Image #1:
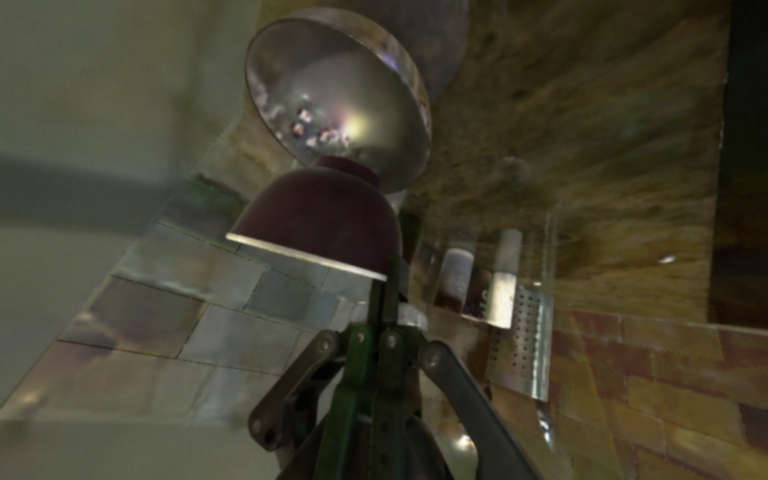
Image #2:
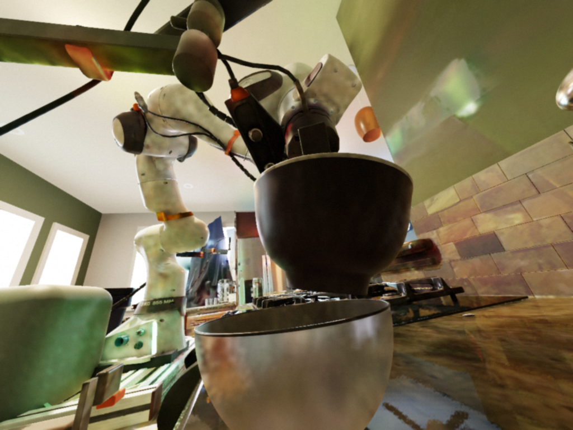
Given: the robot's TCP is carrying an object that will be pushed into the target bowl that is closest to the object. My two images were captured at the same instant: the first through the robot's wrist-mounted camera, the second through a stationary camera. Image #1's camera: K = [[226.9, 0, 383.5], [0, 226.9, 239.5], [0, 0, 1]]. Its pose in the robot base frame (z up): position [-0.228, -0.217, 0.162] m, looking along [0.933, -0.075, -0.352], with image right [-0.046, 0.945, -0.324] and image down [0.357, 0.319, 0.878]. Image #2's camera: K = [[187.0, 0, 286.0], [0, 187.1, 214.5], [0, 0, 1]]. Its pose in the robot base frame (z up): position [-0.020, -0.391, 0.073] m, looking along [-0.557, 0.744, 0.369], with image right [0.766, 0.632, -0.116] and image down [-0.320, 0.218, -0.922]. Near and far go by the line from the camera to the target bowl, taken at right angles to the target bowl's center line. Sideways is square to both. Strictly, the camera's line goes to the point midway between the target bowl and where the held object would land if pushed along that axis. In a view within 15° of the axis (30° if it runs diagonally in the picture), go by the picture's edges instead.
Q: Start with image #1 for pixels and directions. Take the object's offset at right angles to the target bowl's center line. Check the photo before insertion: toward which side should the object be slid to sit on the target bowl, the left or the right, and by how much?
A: The left, 17.2 mm

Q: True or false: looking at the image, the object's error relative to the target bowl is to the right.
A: True

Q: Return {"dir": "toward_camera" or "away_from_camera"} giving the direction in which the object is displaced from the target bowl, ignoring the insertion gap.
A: {"dir": "away_from_camera"}

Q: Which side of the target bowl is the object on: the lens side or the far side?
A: the far side

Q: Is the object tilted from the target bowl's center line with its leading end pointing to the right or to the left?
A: Left

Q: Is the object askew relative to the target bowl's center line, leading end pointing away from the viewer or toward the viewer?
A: Toward

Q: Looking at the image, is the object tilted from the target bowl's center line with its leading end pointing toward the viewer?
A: Yes
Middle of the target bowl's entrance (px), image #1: (339, 137)
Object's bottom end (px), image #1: (348, 175)
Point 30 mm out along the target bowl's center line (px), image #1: (320, 172)
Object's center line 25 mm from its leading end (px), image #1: (338, 206)
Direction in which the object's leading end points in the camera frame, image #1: [0.26, -0.95, 0.17]
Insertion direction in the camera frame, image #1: [0.32, -0.88, 0.35]
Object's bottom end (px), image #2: (325, 290)
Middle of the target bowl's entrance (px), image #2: (292, 311)
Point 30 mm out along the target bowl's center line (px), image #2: (287, 266)
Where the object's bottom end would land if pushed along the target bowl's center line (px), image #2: (329, 308)
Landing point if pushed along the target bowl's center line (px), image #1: (353, 164)

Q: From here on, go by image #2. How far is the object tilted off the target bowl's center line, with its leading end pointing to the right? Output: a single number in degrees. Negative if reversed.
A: -11

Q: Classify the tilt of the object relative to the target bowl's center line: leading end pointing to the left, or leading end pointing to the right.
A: Left

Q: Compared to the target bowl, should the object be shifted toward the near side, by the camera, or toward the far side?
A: Toward the far side, 6.2 mm.

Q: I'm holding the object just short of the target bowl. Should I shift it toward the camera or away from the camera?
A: I should shift it away from the camera.
